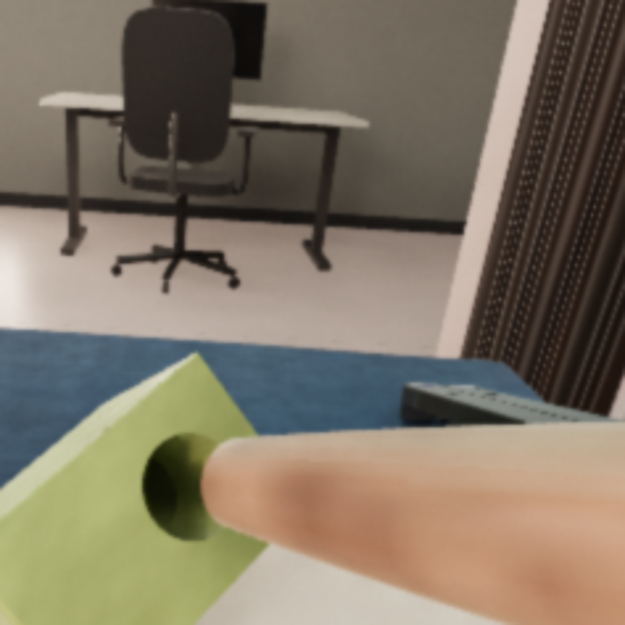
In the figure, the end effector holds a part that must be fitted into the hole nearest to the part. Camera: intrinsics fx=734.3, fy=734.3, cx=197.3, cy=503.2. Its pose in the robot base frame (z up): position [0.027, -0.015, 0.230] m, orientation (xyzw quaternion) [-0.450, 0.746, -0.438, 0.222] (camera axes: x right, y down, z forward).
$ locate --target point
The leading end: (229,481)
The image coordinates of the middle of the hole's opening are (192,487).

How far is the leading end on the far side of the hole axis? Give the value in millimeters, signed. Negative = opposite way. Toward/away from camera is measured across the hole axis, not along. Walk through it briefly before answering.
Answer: Leading end at (229,481), hole at (192,487)
Gap along the axis ≈ 8.8 mm
Pushed straight in, it lands at (192,489)
Its miss has a component of 0.5 px closer to the camera
Scale that way ≈ 7.76 px/mm
Offset = 0.5 / 7.76 = 0.1 mm
So: -0.1
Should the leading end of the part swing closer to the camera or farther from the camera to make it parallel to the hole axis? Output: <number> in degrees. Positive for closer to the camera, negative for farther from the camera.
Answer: -6
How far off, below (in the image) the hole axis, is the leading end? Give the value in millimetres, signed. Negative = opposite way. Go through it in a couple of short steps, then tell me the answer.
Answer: Leading end at (229,481), hole at (192,487)
Gap along the axis ≈ 8.8 mm
Pushed straight in, it lands at (192,489)
Its miss has a component of 1.8 px down in the image
Scale that way ≈ 8.7 px/mm
Offset = 1.8 / 8.7 = 0.2 mm
So: 0.2
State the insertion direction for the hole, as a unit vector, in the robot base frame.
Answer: [0.84, 0.00, -0.54]
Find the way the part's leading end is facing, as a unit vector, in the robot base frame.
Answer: [0.93, 0.09, -0.36]
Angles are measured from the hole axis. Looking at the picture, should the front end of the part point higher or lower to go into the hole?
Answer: lower
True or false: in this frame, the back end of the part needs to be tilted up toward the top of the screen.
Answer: True
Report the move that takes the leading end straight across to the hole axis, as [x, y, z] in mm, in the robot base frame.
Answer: [0.1, -0.1, 0.2]
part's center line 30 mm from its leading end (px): (482,519)
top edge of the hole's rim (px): (182,433)
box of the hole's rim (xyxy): [142, 433, 239, 541]
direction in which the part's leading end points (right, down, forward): [-0.56, -0.11, 0.82]
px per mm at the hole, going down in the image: 8.7
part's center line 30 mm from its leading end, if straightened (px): (446,441)
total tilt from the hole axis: 13°
